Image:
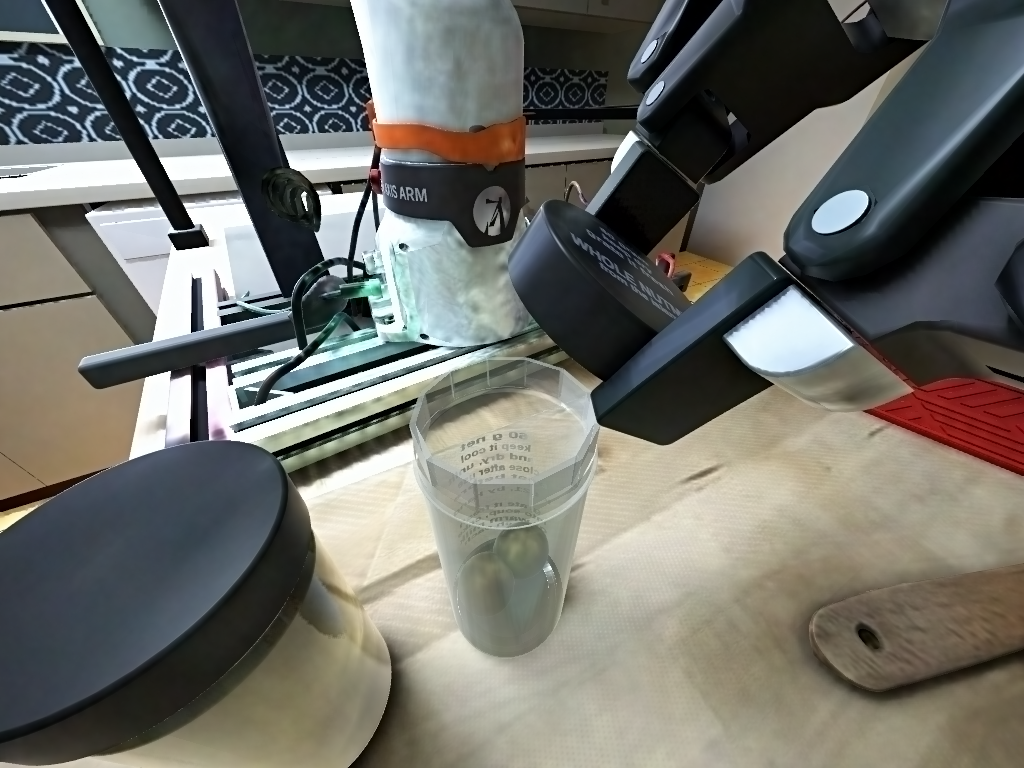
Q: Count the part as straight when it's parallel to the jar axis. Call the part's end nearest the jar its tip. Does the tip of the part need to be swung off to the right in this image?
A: Yes.
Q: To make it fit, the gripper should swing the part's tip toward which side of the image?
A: Right
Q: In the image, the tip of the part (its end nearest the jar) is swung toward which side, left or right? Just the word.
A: left
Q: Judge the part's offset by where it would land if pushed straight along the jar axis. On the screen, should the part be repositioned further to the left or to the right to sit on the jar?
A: It should be repositioned further to the left.
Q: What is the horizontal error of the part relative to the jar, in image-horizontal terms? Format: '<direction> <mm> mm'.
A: right 19.7 mm
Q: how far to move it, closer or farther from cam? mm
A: closer, 18.6 mm
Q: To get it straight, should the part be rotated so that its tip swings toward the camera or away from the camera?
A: Toward the camera
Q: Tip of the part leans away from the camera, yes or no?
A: Yes
